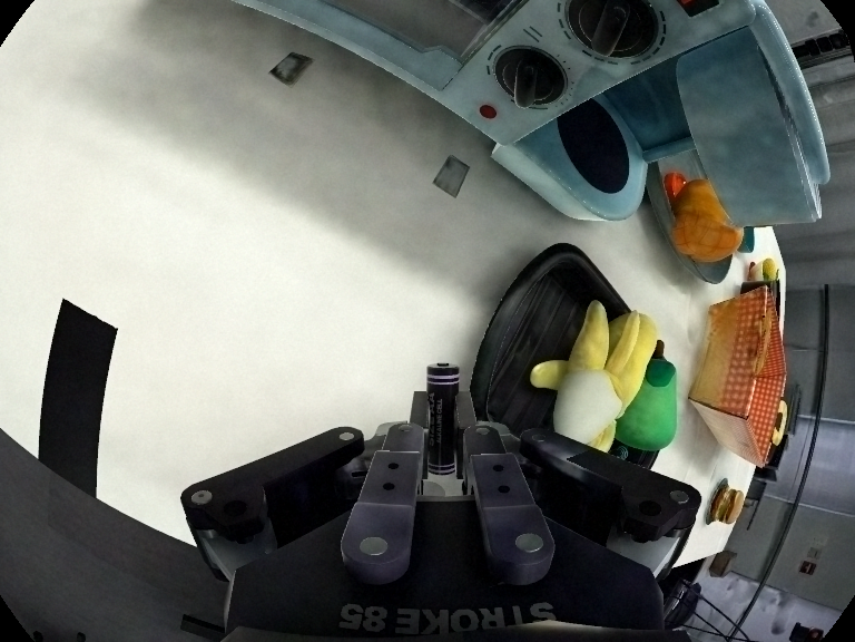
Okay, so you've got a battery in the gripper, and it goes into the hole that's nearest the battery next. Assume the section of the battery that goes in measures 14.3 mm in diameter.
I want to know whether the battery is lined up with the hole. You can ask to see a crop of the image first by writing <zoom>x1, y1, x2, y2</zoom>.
<zoom>350, 360, 520, 530</zoom>
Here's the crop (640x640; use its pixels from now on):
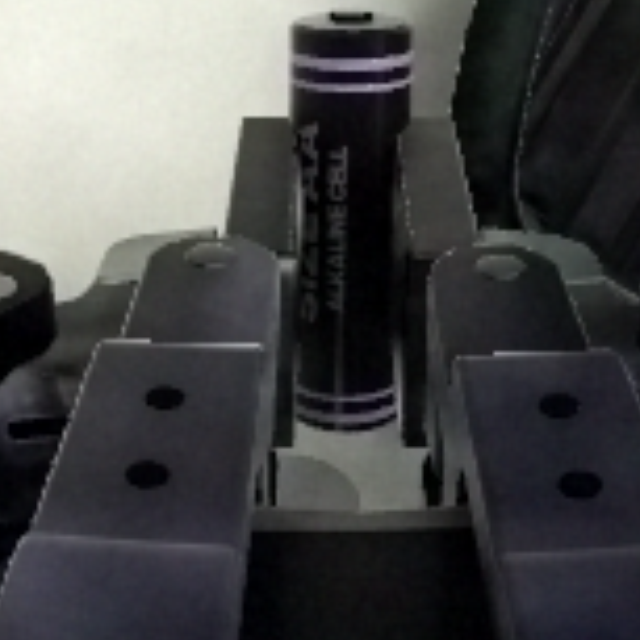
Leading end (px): (345, 410)
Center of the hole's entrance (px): (299, 491)
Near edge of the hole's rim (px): (289, 527)
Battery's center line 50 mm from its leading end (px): (349, 13)
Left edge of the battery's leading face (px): (288, 406)
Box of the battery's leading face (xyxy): [287, 386, 403, 435]
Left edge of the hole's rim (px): (240, 475)
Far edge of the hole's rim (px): (309, 457)
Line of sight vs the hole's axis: 52°
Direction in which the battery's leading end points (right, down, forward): [0.00, 1.00, 0.03]
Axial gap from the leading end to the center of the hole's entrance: 10 mm
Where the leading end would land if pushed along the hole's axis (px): (328, 472)
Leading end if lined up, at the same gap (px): (316, 427)
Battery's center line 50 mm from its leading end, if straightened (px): (440, 39)
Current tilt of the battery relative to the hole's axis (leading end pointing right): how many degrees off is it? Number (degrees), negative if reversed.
12
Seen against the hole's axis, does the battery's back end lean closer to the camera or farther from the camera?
Farther
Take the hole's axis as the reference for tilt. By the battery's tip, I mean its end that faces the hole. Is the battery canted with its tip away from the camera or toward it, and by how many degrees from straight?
Tip toward the camera, 8°
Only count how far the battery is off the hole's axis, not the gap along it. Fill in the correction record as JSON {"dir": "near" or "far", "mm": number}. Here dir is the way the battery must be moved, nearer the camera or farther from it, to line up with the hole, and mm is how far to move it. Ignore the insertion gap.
{"dir": "near", "mm": 5}
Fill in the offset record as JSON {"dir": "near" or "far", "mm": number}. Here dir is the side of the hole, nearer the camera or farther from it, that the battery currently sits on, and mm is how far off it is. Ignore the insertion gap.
{"dir": "far", "mm": 5}
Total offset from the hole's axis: 6 mm
